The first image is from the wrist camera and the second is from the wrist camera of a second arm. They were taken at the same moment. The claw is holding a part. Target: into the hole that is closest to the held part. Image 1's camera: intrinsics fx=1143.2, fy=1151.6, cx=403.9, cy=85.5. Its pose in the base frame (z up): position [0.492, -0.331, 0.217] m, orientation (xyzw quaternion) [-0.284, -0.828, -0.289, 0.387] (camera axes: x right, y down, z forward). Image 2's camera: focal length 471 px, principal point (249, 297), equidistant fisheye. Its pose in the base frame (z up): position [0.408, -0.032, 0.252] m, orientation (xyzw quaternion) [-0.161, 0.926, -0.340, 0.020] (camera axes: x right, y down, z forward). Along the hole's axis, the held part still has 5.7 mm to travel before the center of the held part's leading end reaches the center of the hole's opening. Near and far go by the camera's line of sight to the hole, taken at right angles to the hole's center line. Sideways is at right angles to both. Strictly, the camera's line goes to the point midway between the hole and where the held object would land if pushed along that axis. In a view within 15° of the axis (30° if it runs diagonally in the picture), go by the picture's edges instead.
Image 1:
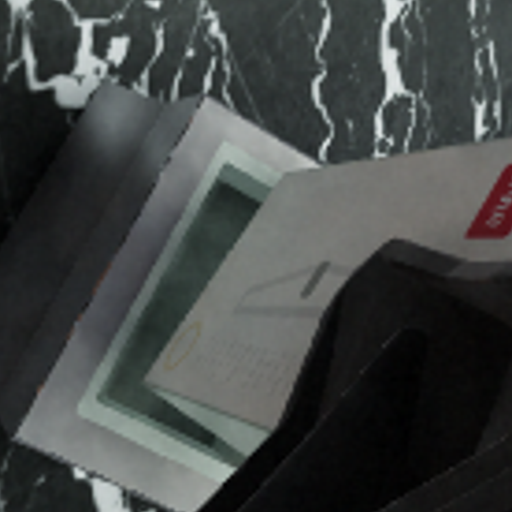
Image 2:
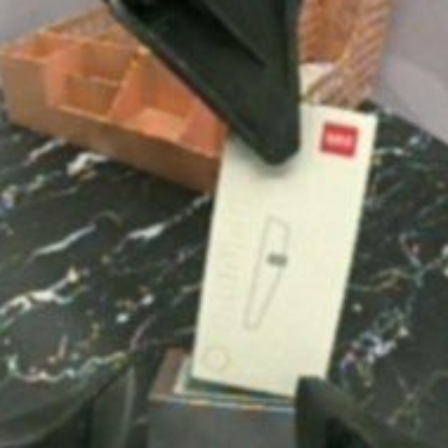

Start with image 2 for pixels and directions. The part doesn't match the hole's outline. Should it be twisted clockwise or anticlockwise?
anticlockwise

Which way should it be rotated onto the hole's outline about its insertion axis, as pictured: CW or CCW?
CCW

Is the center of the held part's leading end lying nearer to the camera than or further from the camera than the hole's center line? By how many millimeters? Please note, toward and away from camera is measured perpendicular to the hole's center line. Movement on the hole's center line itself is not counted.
nearer, 6.2 mm

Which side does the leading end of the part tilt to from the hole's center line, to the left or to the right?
left

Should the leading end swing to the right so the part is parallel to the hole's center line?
yes

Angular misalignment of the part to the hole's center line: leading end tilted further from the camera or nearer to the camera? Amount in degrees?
further, 1.0°

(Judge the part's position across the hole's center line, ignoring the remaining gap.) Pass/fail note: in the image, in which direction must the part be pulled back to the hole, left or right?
Left
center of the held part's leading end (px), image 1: (276, 318)
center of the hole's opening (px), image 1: (235, 316)
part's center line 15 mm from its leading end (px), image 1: (304, 323)
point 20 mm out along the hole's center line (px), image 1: (265, 326)
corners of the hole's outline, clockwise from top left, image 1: (225, 160), (362, 241), (246, 474), (94, 400)
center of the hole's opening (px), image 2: (249, 379)
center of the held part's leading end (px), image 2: (258, 374)
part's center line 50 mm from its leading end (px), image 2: (278, 260)
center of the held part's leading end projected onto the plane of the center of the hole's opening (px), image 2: (257, 386)
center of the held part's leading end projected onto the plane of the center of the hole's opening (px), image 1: (268, 315)

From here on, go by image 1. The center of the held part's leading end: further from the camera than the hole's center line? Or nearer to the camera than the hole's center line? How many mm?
further, 6.9 mm
